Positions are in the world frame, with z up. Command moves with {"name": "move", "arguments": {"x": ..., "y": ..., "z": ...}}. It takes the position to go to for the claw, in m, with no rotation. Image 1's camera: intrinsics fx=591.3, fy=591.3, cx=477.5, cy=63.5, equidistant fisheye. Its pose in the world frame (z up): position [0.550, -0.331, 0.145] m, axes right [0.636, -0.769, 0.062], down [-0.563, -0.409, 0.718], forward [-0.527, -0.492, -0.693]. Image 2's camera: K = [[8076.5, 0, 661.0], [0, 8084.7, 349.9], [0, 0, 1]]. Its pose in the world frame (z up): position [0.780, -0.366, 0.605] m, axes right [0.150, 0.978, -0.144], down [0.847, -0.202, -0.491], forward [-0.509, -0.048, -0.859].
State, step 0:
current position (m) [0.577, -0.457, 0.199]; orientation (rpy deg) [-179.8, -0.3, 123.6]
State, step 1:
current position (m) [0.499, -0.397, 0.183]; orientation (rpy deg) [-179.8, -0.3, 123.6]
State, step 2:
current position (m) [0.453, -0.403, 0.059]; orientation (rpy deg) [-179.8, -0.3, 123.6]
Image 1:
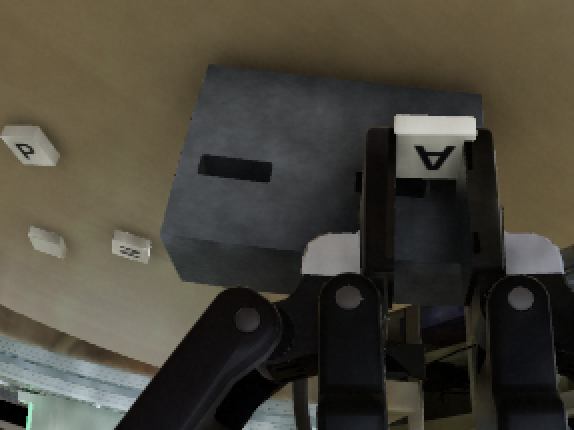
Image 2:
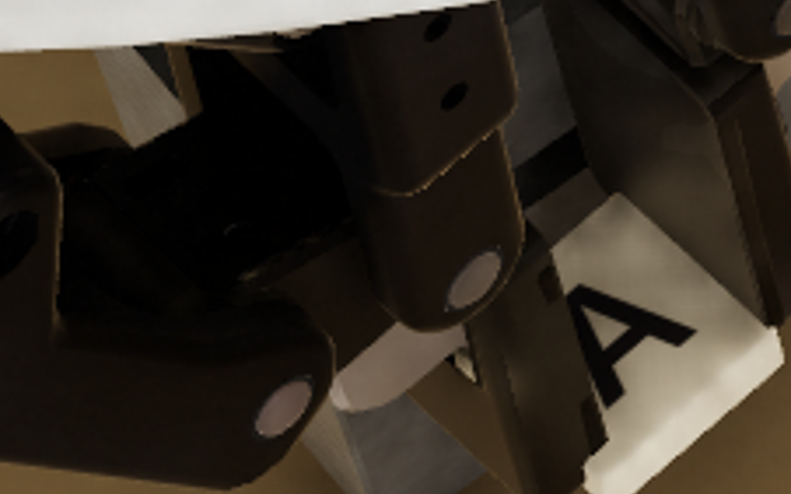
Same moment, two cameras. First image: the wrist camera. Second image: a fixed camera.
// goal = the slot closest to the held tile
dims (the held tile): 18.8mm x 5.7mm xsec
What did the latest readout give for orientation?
[-179.8, -0.3, 123.6]
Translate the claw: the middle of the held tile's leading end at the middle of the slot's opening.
{"name": "move", "arguments": {"x": 0.443, "y": -0.398, "z": 0.060}}
